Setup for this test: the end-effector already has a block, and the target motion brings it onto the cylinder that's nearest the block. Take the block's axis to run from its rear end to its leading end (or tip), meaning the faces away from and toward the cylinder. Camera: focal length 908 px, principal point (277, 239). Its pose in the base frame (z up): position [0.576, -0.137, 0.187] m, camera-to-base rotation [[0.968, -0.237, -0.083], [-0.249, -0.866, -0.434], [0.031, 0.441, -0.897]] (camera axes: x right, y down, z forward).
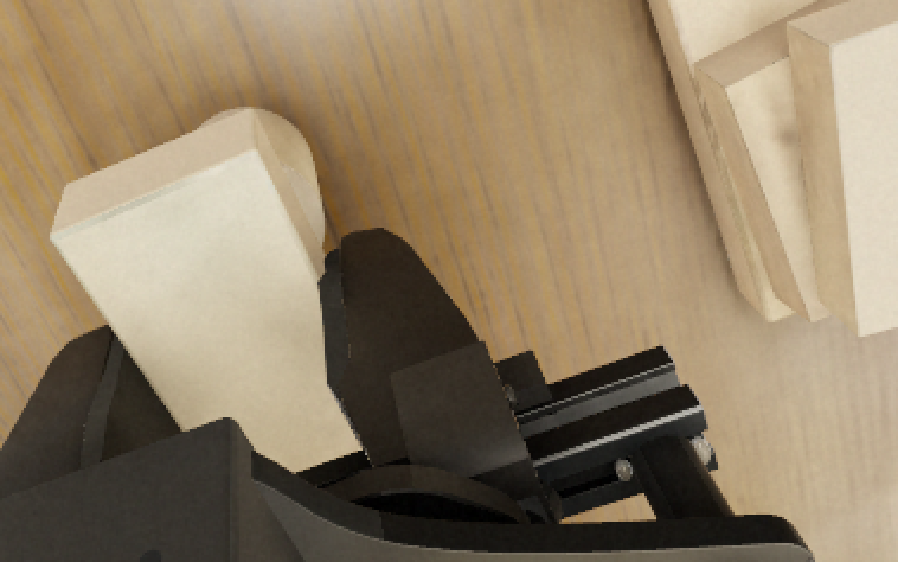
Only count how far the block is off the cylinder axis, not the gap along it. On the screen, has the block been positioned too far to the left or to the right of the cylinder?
It has been positioned too far to the left.
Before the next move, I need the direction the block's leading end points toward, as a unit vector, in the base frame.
[0.01, 0.10, -1.00]
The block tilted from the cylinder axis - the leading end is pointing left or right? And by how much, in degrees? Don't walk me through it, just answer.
Left, 1°
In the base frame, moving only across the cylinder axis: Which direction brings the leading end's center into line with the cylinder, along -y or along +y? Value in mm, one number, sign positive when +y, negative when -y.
-1.7
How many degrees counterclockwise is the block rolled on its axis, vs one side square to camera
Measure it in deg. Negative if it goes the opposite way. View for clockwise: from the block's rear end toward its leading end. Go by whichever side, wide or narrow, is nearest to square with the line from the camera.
23
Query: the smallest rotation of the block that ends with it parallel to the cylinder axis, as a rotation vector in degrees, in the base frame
[-6, 0, 0]
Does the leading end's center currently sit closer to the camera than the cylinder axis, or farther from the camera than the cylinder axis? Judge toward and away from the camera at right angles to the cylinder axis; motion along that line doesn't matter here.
Closer
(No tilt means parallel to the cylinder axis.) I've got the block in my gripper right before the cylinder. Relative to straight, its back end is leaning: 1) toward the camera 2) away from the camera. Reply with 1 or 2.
2
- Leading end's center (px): (245, 302)
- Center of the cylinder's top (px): (249, 229)
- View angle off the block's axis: 36°
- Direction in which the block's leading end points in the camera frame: [-0.05, -0.52, 0.85]
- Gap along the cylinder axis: 30.4 mm
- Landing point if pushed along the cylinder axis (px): (245, 222)
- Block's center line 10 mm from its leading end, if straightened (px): (245, 336)
